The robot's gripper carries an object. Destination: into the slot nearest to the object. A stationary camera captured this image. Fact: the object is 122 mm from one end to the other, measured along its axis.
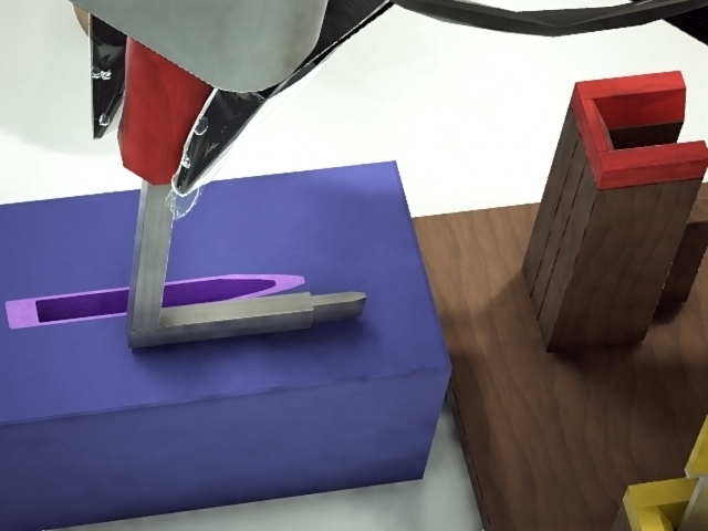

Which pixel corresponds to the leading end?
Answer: [245, 325]
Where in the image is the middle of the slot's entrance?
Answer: [157, 297]
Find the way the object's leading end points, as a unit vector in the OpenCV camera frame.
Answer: [-0.13, 0.56, 0.82]
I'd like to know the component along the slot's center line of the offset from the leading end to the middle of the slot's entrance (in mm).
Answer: 1.9 mm
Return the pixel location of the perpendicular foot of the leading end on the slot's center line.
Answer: [158, 292]
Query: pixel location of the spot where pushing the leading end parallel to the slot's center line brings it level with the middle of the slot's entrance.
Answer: [244, 330]
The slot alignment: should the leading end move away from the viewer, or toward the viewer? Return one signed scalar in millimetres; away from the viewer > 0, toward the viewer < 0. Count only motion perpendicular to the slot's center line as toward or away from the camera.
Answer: 5.6
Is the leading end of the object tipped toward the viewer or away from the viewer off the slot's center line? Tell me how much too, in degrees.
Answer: Toward, 0.8°
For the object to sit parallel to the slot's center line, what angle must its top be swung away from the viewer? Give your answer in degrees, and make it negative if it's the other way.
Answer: -0.8
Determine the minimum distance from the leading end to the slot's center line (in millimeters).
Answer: 20.0 mm
